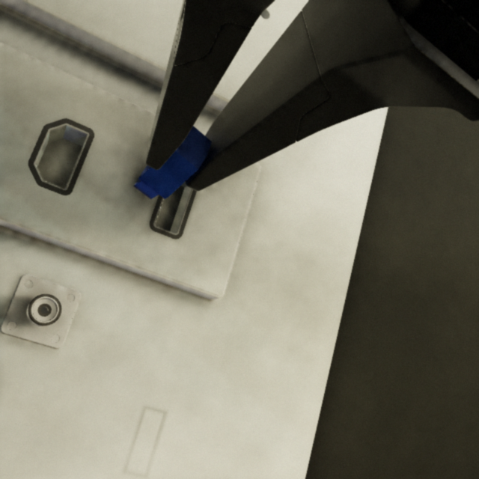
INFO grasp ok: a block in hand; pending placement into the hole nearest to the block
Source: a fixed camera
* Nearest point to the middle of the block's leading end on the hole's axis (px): (177, 199)
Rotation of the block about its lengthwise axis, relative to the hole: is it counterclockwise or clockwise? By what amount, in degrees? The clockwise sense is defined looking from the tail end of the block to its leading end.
14 degrees clockwise
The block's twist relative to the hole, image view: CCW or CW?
CW
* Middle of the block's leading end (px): (157, 170)
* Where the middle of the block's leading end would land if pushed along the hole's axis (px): (154, 173)
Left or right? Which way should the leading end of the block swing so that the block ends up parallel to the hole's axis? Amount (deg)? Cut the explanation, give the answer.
8 degrees right
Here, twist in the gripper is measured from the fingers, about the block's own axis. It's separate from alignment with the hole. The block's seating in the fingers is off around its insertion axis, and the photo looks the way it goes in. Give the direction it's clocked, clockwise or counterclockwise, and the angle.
clockwise, 12°
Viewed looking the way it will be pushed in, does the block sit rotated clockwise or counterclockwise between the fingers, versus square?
clockwise
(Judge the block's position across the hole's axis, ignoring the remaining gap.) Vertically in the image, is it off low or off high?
High
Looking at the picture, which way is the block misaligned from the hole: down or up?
Up
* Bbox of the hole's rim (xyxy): [154, 169, 194, 234]
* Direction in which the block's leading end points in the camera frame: [-0.52, 0.15, 0.84]
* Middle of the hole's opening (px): (175, 201)
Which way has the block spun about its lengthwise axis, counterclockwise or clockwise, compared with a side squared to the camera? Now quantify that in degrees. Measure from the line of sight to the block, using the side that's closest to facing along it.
19 degrees counterclockwise
